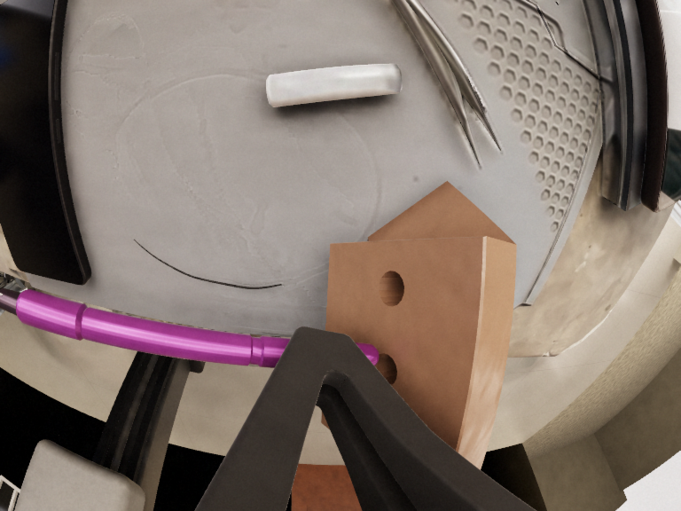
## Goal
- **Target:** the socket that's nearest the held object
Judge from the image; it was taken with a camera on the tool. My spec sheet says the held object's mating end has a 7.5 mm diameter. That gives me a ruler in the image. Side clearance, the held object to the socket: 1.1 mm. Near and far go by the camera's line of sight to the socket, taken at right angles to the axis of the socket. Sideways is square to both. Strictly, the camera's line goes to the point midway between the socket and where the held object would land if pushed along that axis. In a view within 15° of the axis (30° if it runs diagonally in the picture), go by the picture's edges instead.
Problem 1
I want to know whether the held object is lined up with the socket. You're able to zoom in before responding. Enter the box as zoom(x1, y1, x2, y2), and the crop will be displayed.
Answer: zoom(320, 300, 440, 420)
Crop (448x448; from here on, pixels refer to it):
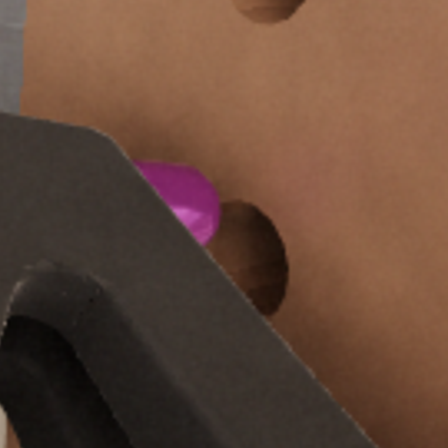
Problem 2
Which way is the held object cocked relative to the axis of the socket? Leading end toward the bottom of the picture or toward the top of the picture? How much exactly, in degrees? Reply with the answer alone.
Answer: 10.2 deg down
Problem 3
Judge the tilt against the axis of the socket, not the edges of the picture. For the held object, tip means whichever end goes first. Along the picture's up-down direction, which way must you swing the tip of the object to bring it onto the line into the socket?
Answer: Upward
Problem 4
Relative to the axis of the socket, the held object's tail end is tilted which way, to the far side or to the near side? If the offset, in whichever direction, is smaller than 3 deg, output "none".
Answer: Far side
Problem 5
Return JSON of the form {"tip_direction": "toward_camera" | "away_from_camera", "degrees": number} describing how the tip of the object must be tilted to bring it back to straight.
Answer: {"tip_direction": "away_from_camera", "degrees": 6.8}
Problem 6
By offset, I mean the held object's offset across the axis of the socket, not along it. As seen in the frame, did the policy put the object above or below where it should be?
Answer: Above
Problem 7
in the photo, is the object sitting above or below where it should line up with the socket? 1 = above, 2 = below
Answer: 1
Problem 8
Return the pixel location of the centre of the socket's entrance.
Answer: (241, 262)
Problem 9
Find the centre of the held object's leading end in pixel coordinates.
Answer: (201, 211)
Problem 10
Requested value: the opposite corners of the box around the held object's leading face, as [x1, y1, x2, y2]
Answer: [176, 165, 228, 258]
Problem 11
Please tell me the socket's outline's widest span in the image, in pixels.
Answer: 125
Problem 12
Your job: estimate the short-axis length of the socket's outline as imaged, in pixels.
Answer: 86
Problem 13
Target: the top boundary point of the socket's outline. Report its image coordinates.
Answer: (227, 200)
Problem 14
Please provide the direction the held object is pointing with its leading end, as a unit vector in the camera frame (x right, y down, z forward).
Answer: [0.89, 0.17, 0.42]
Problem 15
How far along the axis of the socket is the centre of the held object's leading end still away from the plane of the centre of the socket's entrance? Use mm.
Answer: 2.9 mm
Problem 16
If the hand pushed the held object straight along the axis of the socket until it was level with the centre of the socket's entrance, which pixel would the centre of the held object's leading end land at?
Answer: (229, 206)
